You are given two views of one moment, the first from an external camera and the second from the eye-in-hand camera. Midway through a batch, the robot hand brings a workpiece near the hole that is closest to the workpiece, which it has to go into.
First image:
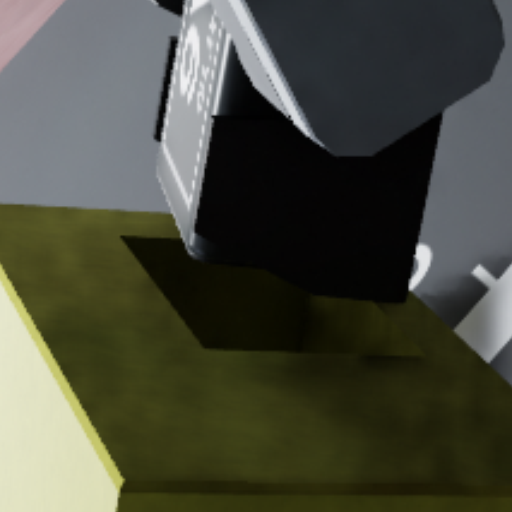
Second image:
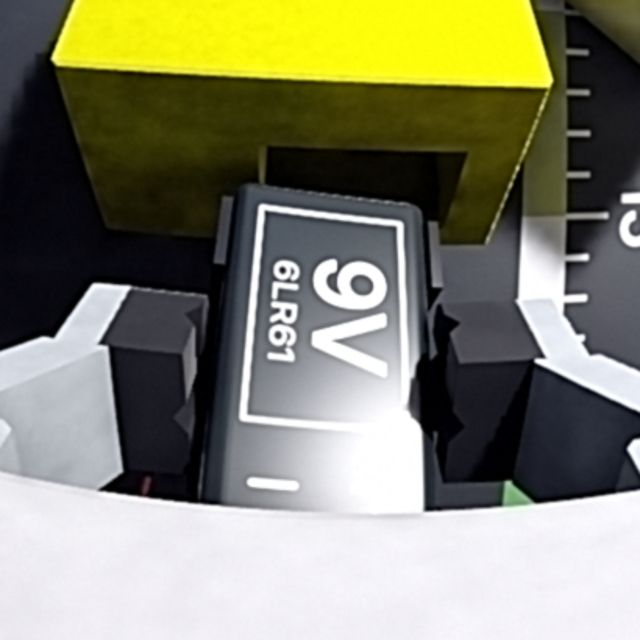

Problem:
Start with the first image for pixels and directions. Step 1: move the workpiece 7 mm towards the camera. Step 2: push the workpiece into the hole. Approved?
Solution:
No. That move goes the wrong way. Roll the workpiece 8° counterclockwise, as seen from its tail end. Move the workpiece 7 mm away from the camera. Then slide it straight in.
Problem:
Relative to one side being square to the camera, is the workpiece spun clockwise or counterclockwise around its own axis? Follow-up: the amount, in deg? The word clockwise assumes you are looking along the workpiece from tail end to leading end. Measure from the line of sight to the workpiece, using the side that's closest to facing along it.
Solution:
13° counterclockwise
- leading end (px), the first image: x=271, y=240
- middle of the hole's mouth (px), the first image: x=265, y=293
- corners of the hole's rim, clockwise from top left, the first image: x=119, y=235, x=317, y=246, x=428, y=356, x=204, y=349
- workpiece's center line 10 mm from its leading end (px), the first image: x=290, y=136
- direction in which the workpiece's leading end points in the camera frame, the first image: [-0.18, 0.97, 0.18]
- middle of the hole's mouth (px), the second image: x=358, y=191
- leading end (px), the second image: x=319, y=220
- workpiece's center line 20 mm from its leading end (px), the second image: x=314, y=347
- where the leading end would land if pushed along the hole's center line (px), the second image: x=320, y=180
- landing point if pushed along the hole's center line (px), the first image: x=259, y=314
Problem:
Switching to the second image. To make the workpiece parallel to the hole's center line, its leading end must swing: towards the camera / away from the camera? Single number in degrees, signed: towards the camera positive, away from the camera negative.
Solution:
0
